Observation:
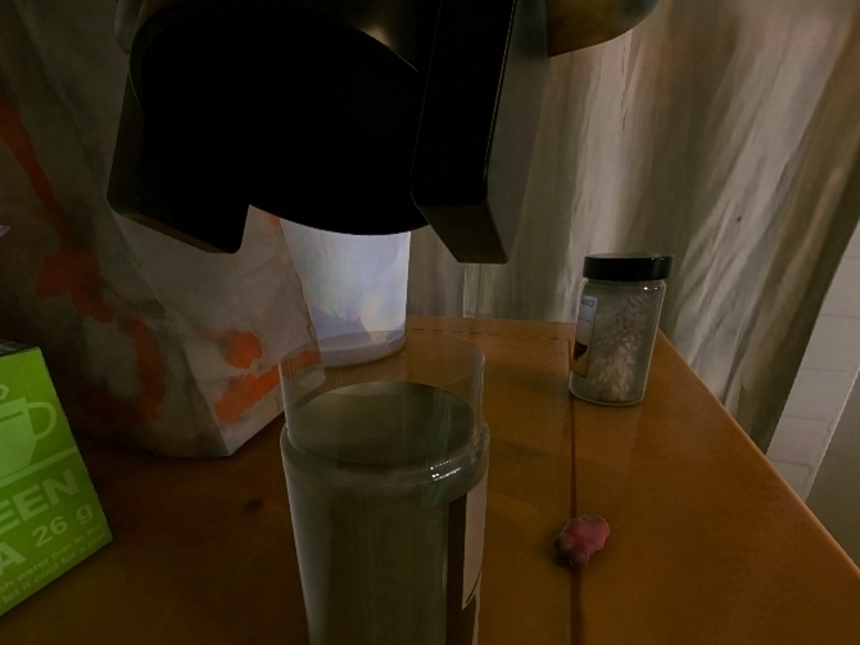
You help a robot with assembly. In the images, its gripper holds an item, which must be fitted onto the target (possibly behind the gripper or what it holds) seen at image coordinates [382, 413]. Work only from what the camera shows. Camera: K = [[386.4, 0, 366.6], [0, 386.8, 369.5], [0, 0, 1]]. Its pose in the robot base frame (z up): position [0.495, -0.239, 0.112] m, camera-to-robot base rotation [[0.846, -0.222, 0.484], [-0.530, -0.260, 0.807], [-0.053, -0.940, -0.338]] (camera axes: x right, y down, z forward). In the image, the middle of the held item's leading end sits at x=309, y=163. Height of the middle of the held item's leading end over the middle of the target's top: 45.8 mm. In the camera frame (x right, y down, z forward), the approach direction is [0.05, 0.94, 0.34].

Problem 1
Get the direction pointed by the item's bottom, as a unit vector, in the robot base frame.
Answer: [-0.42, -0.21, -0.88]

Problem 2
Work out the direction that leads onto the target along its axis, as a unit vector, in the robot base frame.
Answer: [0.00, 0.00, -1.00]

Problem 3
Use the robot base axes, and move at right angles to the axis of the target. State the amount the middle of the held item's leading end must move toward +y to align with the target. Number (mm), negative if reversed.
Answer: 5

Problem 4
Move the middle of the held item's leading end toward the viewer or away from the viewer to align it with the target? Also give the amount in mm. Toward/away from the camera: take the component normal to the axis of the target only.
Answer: Away, 11 mm

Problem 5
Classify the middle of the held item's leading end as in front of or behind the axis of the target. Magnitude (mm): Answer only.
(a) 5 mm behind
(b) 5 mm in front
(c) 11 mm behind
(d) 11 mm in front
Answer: d

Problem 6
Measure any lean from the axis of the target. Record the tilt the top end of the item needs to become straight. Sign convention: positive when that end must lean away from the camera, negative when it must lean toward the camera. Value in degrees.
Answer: -24°

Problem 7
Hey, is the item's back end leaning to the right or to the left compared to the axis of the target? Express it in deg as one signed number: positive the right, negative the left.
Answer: 15

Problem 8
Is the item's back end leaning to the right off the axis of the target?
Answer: Yes

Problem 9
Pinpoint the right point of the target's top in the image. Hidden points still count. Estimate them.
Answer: x=471, y=407

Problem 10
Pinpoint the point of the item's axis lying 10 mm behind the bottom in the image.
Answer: x=324, y=98

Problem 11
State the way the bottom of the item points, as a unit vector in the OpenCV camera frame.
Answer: [-0.20, 0.98, -0.07]

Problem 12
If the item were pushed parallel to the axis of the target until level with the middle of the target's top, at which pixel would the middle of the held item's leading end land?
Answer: x=335, y=445

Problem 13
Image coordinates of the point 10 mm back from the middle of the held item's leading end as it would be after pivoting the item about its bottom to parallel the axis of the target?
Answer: x=301, y=79

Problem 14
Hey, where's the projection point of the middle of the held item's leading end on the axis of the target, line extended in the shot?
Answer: x=372, y=171

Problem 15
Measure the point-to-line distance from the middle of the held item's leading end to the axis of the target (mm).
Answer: 15 mm
